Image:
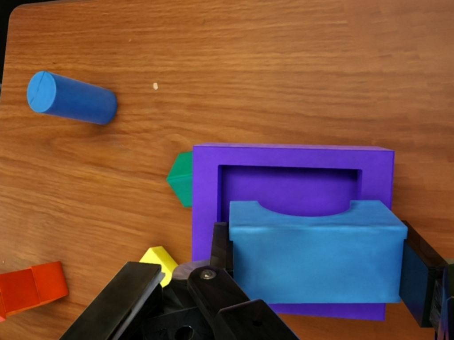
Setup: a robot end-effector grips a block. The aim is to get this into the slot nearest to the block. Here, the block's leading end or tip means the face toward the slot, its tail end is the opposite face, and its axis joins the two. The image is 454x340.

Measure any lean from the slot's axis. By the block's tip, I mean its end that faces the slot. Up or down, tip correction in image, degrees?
Down 8°
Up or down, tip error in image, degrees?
Up 8°
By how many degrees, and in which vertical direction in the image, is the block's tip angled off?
8° up
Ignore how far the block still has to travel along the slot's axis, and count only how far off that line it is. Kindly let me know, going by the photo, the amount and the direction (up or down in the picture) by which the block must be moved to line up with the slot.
Up, 11.1 mm
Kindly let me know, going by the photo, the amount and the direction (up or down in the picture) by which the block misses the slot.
Down, 11.1 mm
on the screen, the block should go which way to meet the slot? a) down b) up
b
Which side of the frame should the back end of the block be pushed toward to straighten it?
Left
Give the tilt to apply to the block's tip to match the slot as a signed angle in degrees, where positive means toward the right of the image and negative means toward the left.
+7°
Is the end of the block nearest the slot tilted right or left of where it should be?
left
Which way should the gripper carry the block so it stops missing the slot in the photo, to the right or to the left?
It should carry it to the left.
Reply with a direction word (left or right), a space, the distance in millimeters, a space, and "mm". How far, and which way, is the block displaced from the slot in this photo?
right 6.6 mm
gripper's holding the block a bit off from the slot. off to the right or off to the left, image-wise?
to the right
